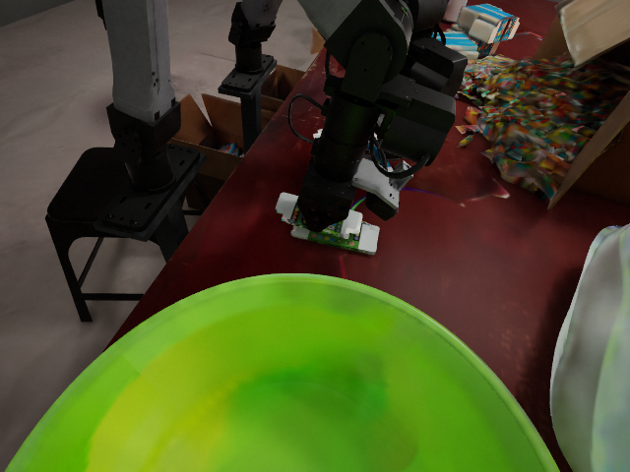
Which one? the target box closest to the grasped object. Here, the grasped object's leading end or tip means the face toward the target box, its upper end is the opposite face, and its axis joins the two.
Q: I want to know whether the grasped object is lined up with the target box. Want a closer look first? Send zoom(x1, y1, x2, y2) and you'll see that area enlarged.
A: zoom(220, 140, 420, 340)
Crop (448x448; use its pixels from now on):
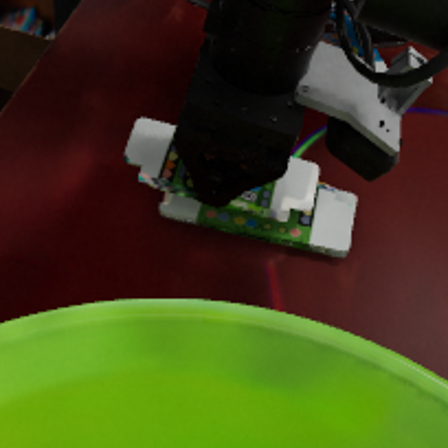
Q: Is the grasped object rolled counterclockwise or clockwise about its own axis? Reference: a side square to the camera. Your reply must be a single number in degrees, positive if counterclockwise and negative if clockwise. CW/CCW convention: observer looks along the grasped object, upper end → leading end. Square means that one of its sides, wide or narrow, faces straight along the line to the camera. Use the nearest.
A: 0
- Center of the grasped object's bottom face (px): (220, 171)
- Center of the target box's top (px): (259, 199)
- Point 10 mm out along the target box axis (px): (261, 189)
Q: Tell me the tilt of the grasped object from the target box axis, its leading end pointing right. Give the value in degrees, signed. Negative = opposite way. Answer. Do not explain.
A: -4
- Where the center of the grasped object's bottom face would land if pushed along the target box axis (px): (218, 190)
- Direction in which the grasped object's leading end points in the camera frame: [-0.17, 0.62, 0.76]
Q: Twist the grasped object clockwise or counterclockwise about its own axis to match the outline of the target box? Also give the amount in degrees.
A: Clockwise, 1°
